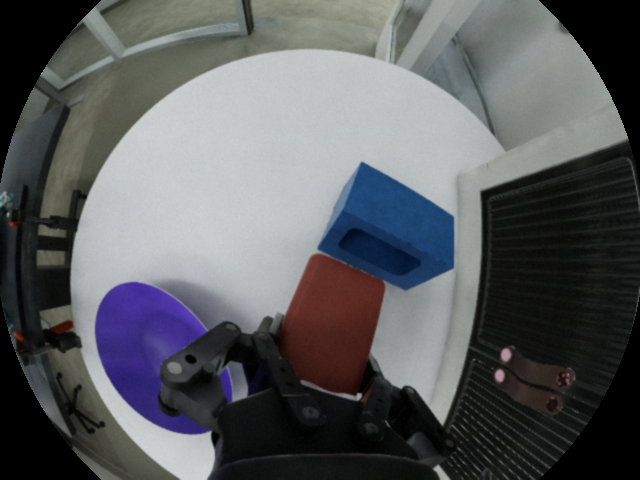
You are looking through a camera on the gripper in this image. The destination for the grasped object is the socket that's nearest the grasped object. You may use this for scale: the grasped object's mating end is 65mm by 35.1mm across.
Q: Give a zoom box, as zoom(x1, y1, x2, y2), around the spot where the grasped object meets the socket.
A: zoom(270, 150, 500, 380)
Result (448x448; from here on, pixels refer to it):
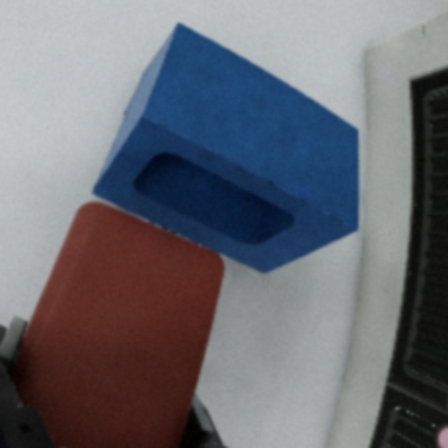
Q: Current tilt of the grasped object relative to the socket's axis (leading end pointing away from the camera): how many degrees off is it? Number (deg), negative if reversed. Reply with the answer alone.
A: 2.2
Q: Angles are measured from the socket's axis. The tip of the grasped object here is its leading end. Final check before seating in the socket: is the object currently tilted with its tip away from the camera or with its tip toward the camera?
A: It is tilted with its tip 2.2° away from the camera.
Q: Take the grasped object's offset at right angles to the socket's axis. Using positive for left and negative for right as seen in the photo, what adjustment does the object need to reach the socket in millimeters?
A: -22.6 mm
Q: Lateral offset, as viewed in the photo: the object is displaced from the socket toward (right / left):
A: Left
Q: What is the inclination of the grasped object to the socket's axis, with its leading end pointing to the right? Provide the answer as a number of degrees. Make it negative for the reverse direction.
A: -1.1
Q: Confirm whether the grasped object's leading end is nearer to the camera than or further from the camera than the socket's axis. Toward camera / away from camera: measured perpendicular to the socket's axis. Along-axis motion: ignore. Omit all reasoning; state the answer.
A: Further
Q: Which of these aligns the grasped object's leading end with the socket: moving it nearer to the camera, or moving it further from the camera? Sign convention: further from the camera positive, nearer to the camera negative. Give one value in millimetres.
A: -7.5
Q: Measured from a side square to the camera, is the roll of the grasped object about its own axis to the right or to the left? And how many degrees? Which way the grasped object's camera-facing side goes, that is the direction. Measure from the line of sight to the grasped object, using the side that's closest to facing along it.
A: 12.8° right
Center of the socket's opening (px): x=213, y=204
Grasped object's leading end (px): x=148, y=237
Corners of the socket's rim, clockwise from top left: x=161, y=146, x=303, y=220, x=252, y=248, x=127, y=188
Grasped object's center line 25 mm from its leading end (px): x=130, y=290
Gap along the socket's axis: 20.1 mm
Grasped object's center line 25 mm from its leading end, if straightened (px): x=129, y=291
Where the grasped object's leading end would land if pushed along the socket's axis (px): x=161, y=198
